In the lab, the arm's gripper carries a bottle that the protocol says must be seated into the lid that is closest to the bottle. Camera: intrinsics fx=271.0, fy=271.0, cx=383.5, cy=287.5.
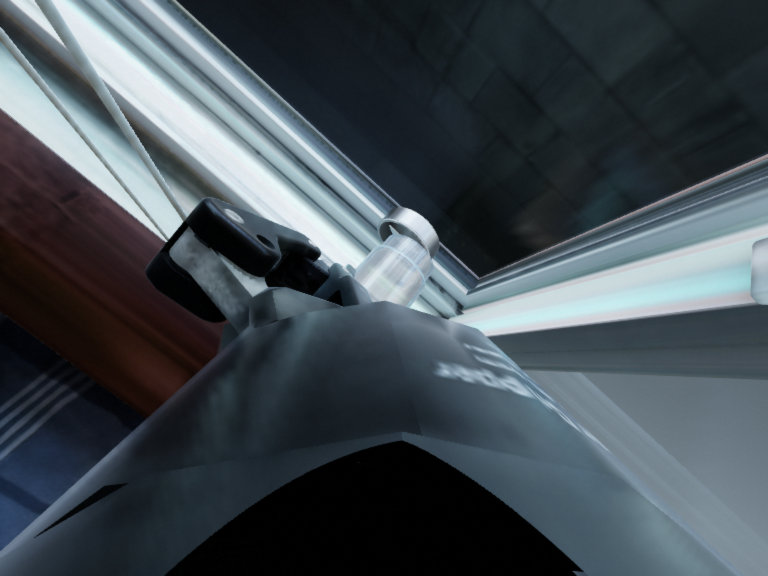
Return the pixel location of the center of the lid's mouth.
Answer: [402, 244]

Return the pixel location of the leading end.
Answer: [409, 255]

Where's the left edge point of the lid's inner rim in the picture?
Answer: [379, 225]

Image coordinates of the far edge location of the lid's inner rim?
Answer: [394, 255]

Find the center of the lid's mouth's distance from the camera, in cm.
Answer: 19.1 cm

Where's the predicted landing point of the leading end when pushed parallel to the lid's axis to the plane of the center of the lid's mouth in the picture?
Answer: [412, 252]

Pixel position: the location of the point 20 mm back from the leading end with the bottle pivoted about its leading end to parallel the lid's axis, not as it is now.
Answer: [392, 276]
